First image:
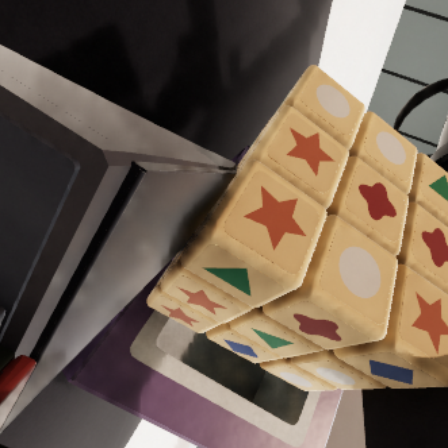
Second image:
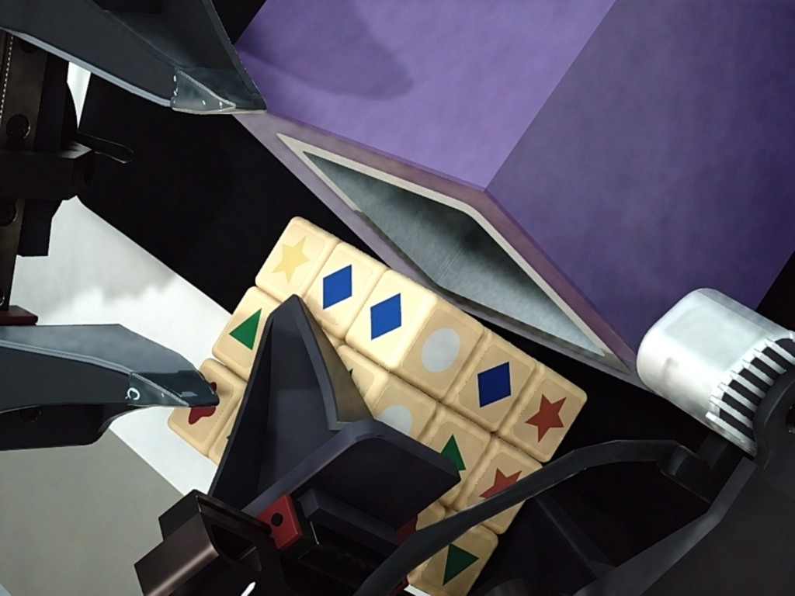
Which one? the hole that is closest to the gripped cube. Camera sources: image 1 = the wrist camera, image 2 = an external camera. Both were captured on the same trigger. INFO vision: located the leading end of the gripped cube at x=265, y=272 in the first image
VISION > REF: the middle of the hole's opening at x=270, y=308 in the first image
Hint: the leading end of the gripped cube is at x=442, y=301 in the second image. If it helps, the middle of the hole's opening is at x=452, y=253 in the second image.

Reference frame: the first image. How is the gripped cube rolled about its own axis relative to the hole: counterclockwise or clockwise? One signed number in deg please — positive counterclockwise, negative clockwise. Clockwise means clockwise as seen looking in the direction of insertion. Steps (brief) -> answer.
Across its leading end, its midline runs from x=195, y=229 to x=328, y=312
Matched to the hole, that would run from x=196, y=227 to x=327, y=314
So it's rolled about 2° counterclockwise
=> +2
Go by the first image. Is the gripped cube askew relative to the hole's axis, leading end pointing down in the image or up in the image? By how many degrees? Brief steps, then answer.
Leading end at x=265, y=272
50 mm back along its center line: x=354, y=215
If it were straight, that would be at x=372, y=245
The difference has a component of 32.3 px up in the image
At about 4.16 px/mm, that's 32.3 / 4.16 = 7.8 mm
Its rear end leans asin(7.8 / 50) = 9° that way, so its leading end points down in the image
=> 9° down
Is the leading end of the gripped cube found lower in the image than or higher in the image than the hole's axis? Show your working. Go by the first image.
Leading end at x=265, y=272, hole at x=270, y=308
Gap along the axis ≈ 8.0 mm
Pushed straight in, it lands at x=254, y=275
Its miss has a component of 35.1 px up in the image
Scale that way ≈ 2.76 px/mm
Offset = 35.1 / 2.76 = 12.7 mm
=> Higher
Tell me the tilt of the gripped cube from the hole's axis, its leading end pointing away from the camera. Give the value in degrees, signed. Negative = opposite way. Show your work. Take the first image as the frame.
Leading end at x=265, y=272
50 mm back along its center line: x=354, y=215
If it were straight, that would be at x=372, y=245
The difference has a component of 8.7 px closer to the camera
At about 2.84 px/mm, that's 8.7 / 2.84 = 3.1 mm
Its rear end leans asin(3.1 / 50) = 4° that way, so its leading end points farther from the camera
=> +4
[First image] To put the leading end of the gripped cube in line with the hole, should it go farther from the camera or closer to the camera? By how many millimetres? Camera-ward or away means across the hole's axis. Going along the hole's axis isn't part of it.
4.8 mm farther
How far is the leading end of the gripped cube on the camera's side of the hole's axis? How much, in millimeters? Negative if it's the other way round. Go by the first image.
+4.8
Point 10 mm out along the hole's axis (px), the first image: x=285, y=306
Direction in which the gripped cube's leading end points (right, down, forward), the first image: [-0.50, 0.41, 0.76]
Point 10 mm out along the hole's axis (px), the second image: x=427, y=289
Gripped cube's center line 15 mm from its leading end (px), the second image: x=408, y=357
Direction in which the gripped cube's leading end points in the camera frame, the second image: [0.52, -0.85, 0.01]
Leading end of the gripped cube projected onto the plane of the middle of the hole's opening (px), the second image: x=461, y=273
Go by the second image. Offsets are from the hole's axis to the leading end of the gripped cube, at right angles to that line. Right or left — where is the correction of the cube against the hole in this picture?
Left
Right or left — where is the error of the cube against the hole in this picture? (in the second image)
Right
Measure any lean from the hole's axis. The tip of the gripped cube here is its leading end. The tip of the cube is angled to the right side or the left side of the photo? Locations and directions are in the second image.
It is angled to the left side.
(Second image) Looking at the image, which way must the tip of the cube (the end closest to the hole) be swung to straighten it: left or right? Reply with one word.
right
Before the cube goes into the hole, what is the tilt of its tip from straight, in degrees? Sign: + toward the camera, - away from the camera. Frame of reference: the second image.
+9°
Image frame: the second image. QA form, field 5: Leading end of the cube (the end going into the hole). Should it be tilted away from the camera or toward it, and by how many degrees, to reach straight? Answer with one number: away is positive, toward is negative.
9°
